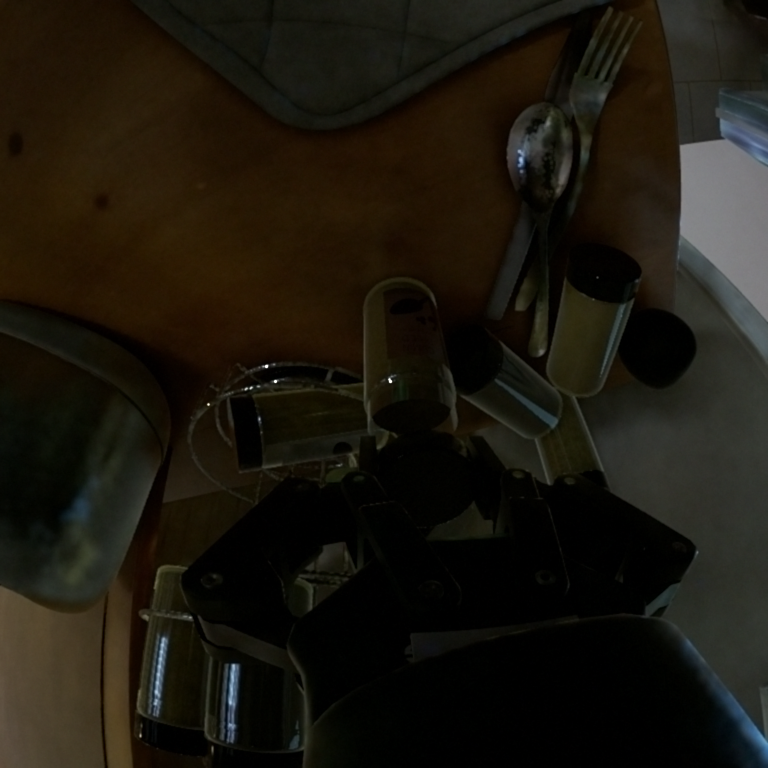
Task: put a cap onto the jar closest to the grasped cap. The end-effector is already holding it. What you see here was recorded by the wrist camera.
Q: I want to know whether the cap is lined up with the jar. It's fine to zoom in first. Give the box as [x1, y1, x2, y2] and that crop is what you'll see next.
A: [340, 330, 570, 560]
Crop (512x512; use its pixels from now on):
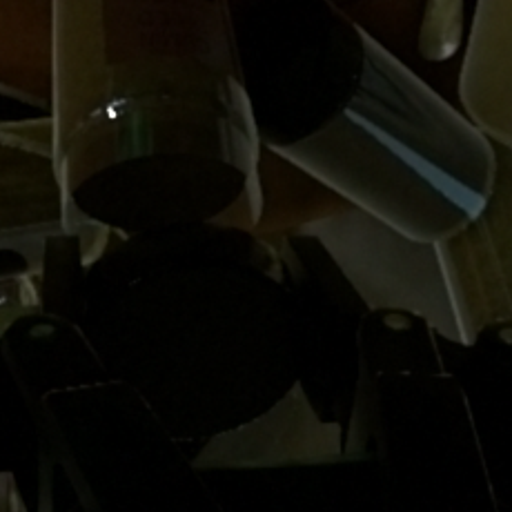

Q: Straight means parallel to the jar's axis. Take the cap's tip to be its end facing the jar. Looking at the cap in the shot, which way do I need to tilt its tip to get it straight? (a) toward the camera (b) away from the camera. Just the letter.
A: a

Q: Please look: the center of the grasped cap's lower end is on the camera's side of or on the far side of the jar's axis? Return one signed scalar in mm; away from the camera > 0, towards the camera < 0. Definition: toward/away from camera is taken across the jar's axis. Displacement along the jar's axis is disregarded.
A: +8.5

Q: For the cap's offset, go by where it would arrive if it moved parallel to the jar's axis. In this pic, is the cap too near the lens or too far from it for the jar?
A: Too far
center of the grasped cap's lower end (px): (185, 314)
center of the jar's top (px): (158, 181)
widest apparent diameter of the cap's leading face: 224 px
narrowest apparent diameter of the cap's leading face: 172 px
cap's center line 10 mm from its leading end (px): (191, 348)
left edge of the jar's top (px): (68, 191)
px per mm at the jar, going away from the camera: 2.9
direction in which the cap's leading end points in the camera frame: [-0.03, -0.44, 0.90]
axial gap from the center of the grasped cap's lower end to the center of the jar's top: 26.9 mm
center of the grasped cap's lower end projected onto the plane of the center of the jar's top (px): (173, 203)
